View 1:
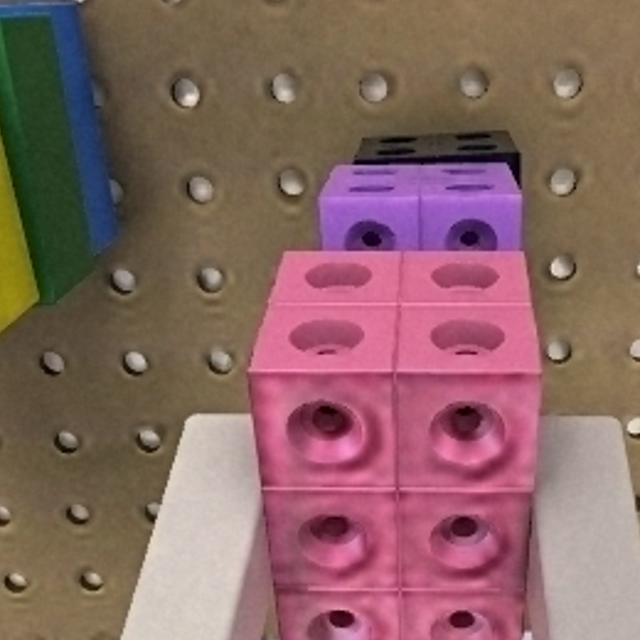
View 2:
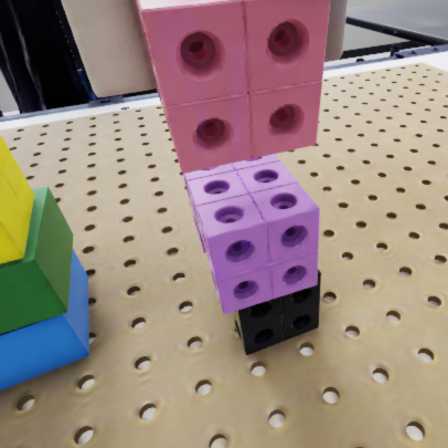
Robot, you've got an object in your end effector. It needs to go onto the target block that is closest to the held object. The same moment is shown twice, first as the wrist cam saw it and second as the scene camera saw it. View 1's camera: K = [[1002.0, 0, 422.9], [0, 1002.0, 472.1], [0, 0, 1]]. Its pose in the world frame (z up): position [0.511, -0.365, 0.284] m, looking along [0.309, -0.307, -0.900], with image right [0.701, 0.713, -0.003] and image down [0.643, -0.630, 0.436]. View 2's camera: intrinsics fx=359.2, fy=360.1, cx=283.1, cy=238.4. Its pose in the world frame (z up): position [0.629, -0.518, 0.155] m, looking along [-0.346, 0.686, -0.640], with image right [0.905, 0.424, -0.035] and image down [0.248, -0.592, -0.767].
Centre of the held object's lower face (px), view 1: (406,402)
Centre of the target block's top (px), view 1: (421,338)
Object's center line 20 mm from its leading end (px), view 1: (402,465)
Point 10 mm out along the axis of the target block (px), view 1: (421,353)
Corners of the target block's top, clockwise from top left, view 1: (315,195), (524,192), (515,464), (331,466)
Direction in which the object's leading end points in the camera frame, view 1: [0.02, -0.59, 0.81]
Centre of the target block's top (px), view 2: (241,181)
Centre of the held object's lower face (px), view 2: (226,107)
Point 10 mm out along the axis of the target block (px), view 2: (238,158)
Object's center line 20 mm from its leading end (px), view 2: (218,45)
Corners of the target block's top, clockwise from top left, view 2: (178,159), (266,142), (321,208), (205,238)
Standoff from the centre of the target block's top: 30.5 mm
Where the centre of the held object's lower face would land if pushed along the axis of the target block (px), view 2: (236,185)
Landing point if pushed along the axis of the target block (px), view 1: (408,348)
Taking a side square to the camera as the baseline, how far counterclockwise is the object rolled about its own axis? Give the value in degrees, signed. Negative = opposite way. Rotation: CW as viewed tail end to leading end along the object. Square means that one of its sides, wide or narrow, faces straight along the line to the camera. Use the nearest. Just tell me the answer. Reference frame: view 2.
+11
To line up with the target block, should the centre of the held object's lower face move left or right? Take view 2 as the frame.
Right
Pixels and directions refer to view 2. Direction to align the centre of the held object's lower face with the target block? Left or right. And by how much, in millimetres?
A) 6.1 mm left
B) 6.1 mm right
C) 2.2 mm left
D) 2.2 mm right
D
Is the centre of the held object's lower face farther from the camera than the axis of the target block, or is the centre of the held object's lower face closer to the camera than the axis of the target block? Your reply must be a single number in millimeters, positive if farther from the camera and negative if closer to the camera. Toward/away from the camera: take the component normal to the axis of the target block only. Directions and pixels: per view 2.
-2.8
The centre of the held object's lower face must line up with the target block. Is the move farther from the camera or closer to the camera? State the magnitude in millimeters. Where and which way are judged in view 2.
2.8 mm farther
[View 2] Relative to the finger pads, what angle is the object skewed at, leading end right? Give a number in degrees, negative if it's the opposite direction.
0
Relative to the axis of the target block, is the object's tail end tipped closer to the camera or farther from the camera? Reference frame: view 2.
Closer
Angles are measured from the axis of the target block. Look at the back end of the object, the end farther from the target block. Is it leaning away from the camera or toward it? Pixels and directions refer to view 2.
Toward it
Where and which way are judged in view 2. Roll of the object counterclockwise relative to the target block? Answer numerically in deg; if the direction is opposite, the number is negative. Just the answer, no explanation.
-1
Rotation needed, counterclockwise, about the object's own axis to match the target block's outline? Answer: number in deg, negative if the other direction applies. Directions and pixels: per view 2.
+1
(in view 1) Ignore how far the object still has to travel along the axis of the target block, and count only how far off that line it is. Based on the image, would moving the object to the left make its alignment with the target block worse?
Yes
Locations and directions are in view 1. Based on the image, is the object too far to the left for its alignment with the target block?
Yes
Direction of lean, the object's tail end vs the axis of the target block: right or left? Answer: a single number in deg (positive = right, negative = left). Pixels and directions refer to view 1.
0
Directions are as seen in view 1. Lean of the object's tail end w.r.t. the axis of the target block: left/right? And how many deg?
0°
